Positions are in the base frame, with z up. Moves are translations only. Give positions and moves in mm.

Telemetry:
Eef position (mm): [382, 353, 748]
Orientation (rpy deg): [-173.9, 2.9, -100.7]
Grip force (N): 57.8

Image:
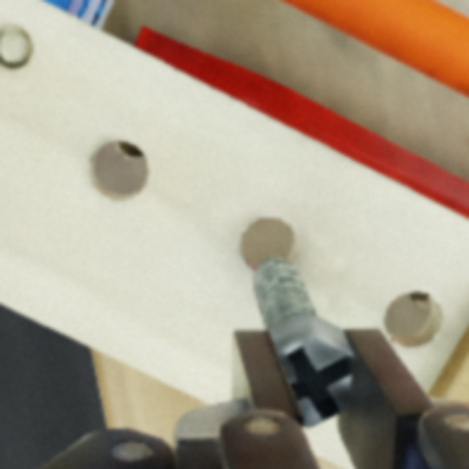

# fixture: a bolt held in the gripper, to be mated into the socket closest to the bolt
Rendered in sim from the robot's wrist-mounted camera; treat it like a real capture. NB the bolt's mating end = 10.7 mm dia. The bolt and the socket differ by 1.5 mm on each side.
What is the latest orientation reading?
[-173.9, 2.9, -100.7]
